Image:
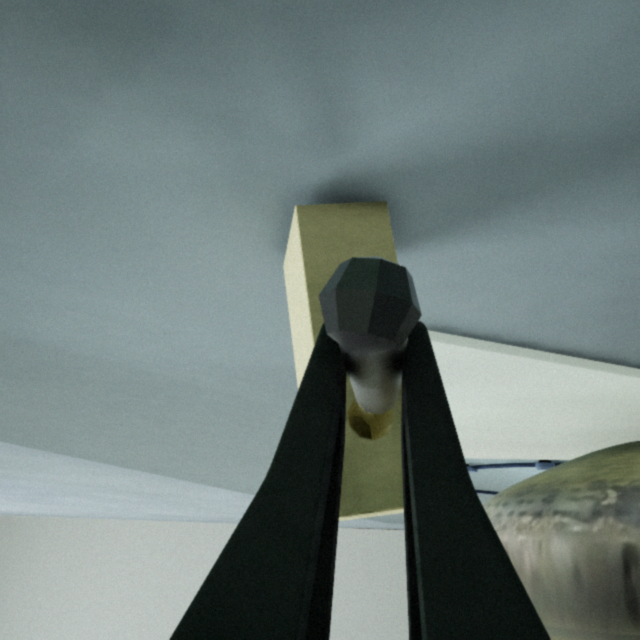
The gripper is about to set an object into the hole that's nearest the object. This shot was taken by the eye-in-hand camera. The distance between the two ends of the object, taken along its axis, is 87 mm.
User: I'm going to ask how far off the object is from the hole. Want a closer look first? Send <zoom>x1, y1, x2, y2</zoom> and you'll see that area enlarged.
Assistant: <zoom>270, 270, 480, 480</zoom>
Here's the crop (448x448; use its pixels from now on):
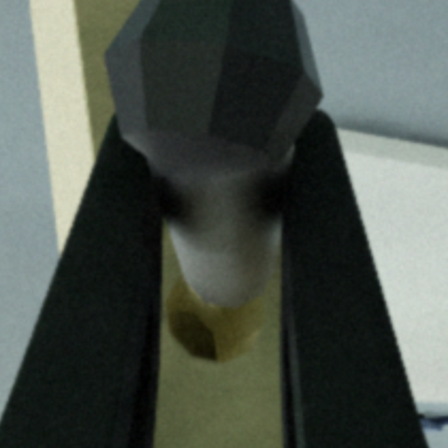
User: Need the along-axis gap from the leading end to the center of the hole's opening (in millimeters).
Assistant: 18 mm
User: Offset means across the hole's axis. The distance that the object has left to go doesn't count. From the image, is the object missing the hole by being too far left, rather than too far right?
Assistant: Yes
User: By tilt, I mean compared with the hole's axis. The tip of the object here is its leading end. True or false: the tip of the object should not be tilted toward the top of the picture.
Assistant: True
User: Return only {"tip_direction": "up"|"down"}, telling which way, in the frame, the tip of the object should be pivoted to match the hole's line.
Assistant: {"tip_direction": "down"}
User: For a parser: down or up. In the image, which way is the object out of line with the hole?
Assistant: up
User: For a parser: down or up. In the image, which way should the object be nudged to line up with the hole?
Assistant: down
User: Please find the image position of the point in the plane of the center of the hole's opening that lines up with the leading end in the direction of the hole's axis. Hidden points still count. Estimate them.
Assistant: (198, 293)
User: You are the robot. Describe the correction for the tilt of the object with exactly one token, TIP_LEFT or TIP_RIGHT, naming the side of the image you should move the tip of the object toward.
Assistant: TIP_LEFT
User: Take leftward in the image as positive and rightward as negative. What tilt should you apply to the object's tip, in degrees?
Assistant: 13°
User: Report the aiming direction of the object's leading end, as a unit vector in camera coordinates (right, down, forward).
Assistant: [0.10, 0.25, 0.96]
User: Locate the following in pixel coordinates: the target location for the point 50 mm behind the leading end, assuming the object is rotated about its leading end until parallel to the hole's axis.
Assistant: (355, 125)
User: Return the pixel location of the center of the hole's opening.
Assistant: (215, 312)
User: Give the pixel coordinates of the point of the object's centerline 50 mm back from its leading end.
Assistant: (220, 173)
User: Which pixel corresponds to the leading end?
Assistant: (228, 261)
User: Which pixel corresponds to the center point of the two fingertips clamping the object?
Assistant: (223, 133)
